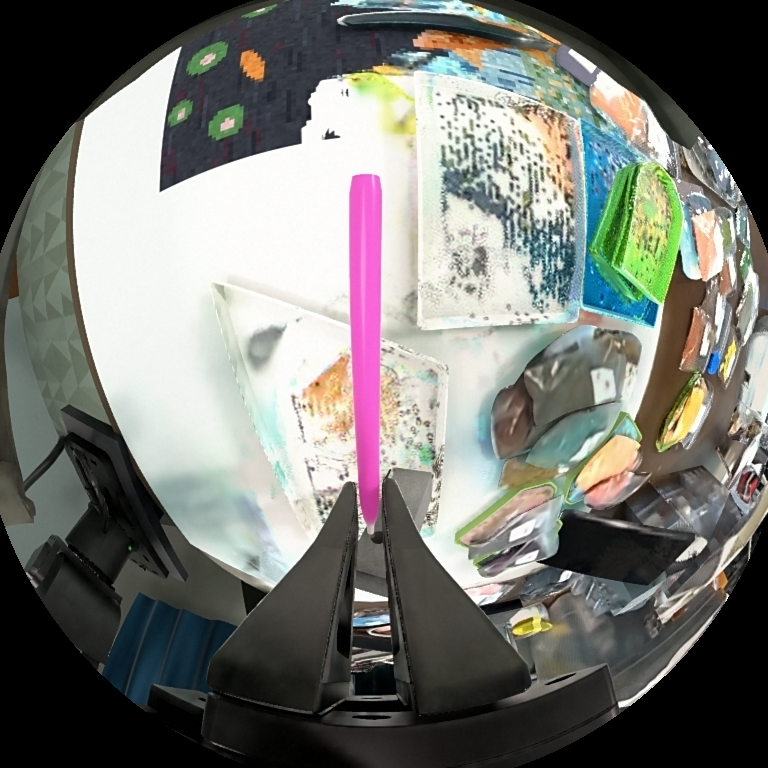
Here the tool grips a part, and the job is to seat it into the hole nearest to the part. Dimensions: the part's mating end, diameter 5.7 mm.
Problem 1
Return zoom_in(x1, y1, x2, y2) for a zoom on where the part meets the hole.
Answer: zoom_in(320, 470, 420, 570)
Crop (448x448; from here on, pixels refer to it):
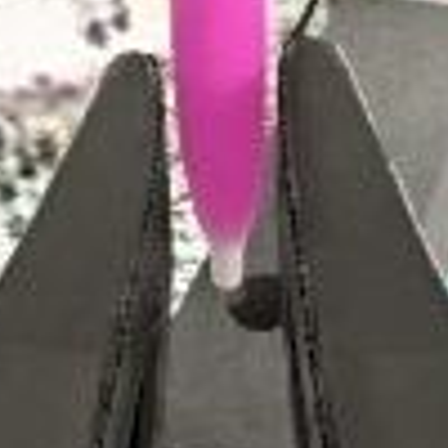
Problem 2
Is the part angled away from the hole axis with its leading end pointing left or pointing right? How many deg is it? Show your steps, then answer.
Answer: Leading end at [227, 276]
30 mm back along its center line: [220, 80]
If it were straight, that would be at [177, 53]
The difference has a component of 36.2 px right
At about 12.79 px/mm, that's 36.2 / 12.79 = 2.8 mm
Its back end leans asin(2.8 / 30) = 5° that way, so its leading end points left
Answer: left, 5°
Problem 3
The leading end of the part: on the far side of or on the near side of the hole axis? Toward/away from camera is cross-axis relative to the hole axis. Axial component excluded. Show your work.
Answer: Leading end at [227, 276], hole at [263, 302]
Gap along the axis ≈ 2.5 mm
Pushed straight in, it lands at [230, 291]
Its miss has a component of 16.9 px to the far side
Scale that way ≈ 8.13 px/mm
Offset = 16.9 / 8.13 = 2.1 mm
Answer: far side
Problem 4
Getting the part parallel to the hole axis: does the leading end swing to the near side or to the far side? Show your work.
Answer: If it were straight, the part would be seen about 37° from end-on
It's seen about 31° from end-on
Its back end leans 37 - 31 = 6° to the near side, so its leading end points to the far side
Answer: near side
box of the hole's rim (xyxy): [226, 273, 300, 331]
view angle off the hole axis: 36°
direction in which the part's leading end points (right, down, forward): [-0.01, 0.88, 0.48]
